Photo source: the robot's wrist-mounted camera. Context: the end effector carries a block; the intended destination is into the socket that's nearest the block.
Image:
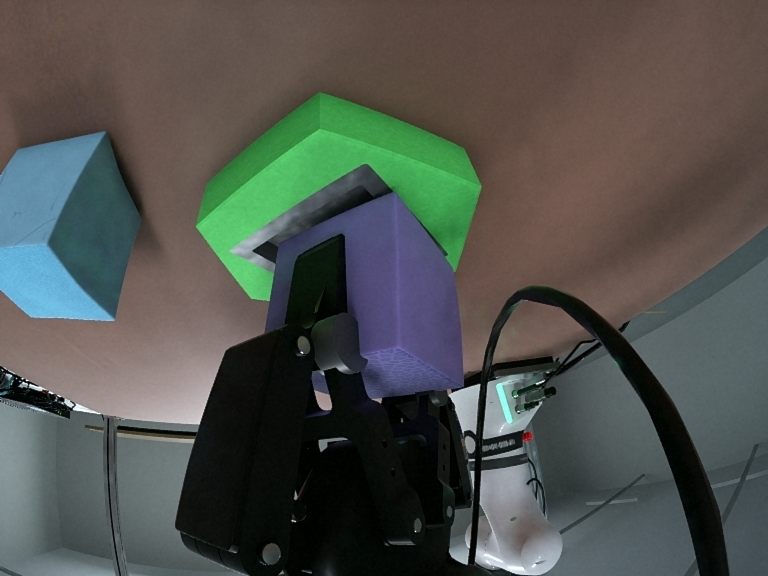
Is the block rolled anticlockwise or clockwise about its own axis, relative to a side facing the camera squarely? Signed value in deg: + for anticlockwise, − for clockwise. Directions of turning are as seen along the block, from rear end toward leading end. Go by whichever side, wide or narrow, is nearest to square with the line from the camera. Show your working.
Across its leading end, its midline runs from (320, 272) to (429, 234)
Square to the camera, that would run from (306, 253) to (434, 257)
So it's rolled about 33° anticlockwise
Answer: +33
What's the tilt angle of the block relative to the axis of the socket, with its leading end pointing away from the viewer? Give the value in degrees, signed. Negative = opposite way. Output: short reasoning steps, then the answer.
If it were straight, the block would be seen about 56° from end-on
It's seen about 55° from end-on
Its rear end leans 56 - 55 = 1° toward the viewer, so its leading end points away from the viewer
Answer: +1
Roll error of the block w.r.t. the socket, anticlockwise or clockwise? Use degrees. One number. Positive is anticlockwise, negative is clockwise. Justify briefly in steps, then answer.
Across its leading end, its midline runs from (320, 272) to (429, 234)
Matched to the socket, that would run from (320, 273) to (429, 234)
So it's rolled about 1° clockwise
Answer: -1
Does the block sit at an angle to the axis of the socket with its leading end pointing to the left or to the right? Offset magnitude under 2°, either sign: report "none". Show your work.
Leading end at (370, 255)
50 mm back along its center line: (367, 359)
If it were straight, that would be at (385, 359)
The difference has a component of 17.0 px to the left
At about 2.51 px/mm, that's 17.0 / 2.51 = 6.8 mm
Its rear end leans asin(6.8 / 50) = 8° that way, so its leading end points to the right
Answer: right
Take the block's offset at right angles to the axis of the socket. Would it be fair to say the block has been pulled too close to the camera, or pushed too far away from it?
pulled
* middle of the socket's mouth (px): (344, 251)
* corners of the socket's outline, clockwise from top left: (250, 250), (360, 184), (430, 254), (334, 294)
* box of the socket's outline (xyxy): [250, 184, 430, 294]
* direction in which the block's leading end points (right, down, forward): [0.00, -0.87, 0.50]
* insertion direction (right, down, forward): [-0.14, -0.88, 0.46]
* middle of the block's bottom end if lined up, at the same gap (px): (345, 262)
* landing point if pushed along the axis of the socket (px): (368, 244)
